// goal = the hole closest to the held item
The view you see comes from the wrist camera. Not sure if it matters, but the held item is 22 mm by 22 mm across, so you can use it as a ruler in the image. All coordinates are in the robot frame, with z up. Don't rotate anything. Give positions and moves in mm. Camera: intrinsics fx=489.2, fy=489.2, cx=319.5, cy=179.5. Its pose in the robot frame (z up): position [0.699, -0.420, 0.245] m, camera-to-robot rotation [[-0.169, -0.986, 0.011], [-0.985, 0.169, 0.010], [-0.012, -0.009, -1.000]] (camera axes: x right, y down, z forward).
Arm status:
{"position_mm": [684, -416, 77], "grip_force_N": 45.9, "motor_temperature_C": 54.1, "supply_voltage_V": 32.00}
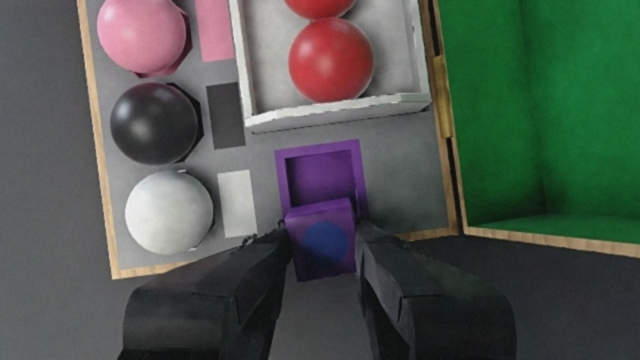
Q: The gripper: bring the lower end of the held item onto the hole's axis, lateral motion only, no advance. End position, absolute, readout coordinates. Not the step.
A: [700, -418, 77]
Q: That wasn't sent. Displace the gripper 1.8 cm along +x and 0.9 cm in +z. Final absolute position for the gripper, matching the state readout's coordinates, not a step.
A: [702, -416, 86]
